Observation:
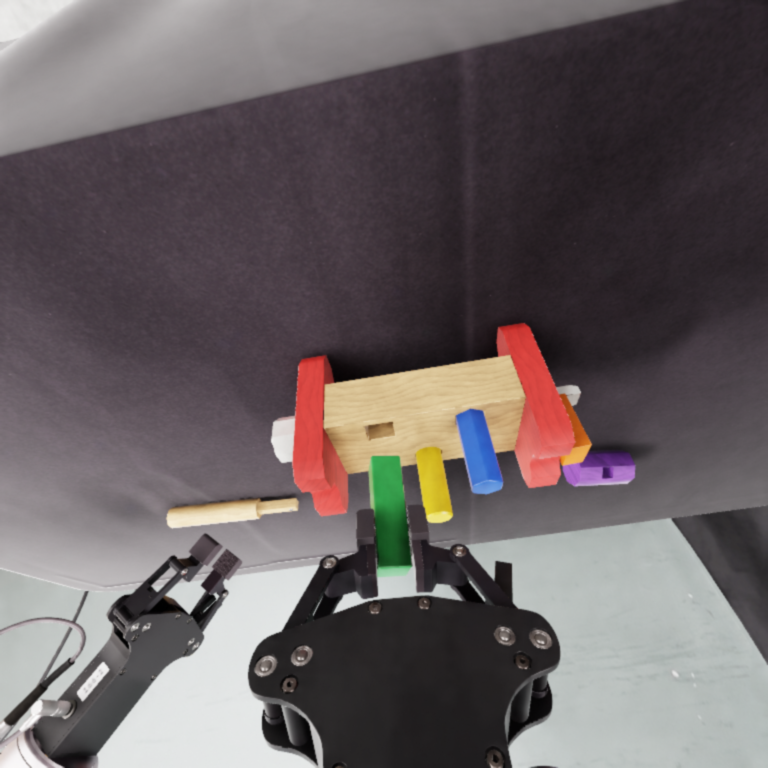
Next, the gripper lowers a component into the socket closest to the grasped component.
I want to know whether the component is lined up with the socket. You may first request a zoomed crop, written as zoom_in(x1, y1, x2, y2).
zoom_in(260, 390, 480, 610)
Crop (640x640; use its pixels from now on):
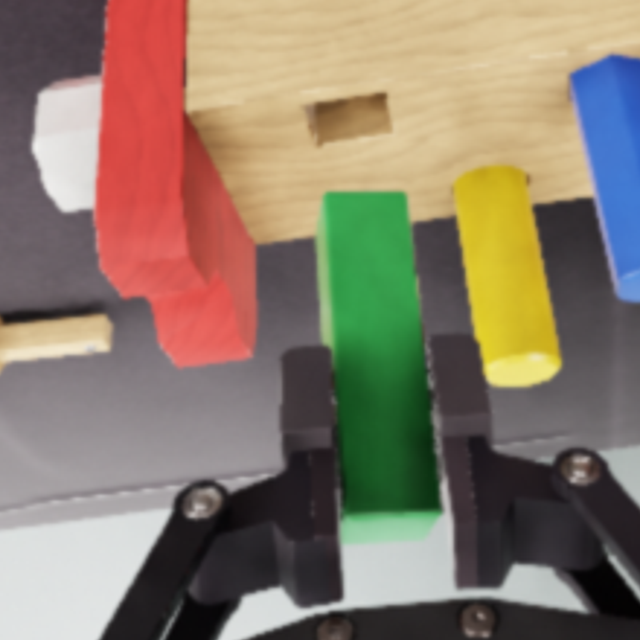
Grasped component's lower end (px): x=360, y=208
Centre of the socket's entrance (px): x=349, y=120
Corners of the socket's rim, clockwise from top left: x=302, y=105, x=384, y=93, x=395, y=135, x=317, y=146
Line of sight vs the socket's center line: 58.5°
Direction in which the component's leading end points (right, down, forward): [-0.08, -0.77, 0.63]
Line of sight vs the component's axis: 62.0°
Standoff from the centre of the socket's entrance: 20.0 mm
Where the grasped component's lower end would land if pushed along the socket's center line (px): x=351, y=113
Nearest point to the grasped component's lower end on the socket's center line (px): x=358, y=215

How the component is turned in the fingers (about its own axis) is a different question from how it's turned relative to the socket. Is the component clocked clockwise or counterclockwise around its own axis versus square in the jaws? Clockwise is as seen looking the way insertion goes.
Clockwise

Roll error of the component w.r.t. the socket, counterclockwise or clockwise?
Clockwise

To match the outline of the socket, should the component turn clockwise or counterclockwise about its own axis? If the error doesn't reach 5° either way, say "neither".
Counterclockwise

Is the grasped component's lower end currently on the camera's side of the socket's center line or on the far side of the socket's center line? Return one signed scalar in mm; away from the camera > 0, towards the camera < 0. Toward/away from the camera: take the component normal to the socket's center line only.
-2.4

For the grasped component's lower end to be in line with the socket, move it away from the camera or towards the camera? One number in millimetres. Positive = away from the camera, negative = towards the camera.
2.4
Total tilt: 0.7°
